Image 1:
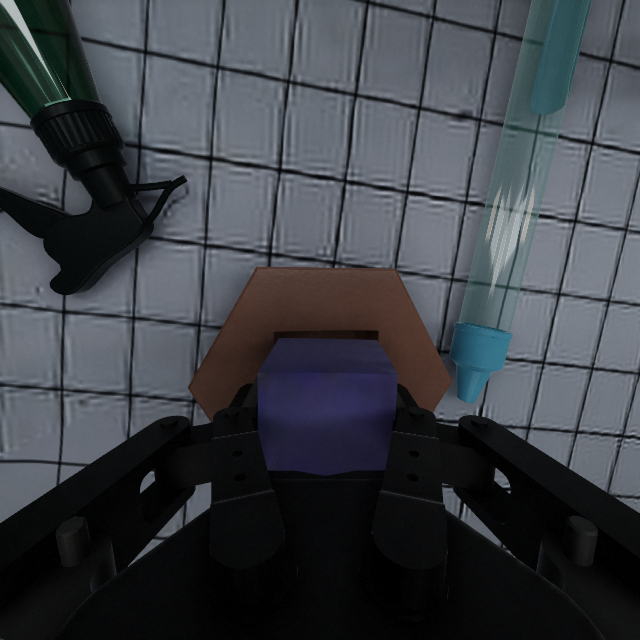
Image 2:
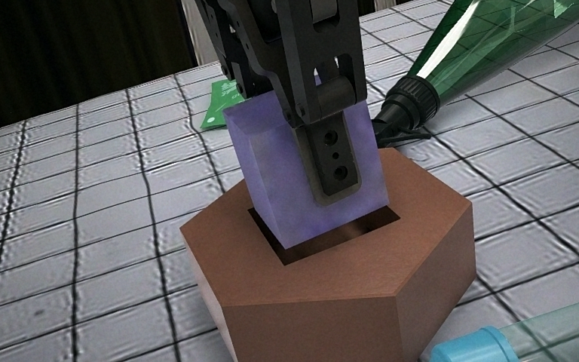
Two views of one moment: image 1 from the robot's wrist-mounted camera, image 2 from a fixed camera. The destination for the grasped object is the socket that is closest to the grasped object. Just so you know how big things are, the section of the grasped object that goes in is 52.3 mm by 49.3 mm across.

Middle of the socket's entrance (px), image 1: (326, 384)
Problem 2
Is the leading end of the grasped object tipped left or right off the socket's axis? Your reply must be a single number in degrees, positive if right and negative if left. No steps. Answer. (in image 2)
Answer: 4
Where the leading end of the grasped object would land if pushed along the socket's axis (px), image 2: (318, 214)
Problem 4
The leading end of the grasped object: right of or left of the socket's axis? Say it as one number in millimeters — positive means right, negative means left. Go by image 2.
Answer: 0.0
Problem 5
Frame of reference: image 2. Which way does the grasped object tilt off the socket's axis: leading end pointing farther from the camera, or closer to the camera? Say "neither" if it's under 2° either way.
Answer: Closer
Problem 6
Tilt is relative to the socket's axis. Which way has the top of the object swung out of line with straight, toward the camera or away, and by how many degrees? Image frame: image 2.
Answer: Away from the camera, 5°
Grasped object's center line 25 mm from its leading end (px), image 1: (328, 409)
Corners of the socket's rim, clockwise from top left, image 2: (243, 210), (346, 171), (402, 218), (285, 266)
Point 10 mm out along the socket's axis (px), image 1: (328, 391)
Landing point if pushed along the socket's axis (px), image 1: (325, 384)
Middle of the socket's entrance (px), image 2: (318, 214)
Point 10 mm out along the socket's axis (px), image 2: (315, 196)
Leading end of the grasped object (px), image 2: (317, 207)
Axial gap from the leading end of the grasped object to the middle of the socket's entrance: 4.2 mm
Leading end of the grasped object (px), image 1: (326, 387)
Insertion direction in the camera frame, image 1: [-0.11, -0.15, 0.98]
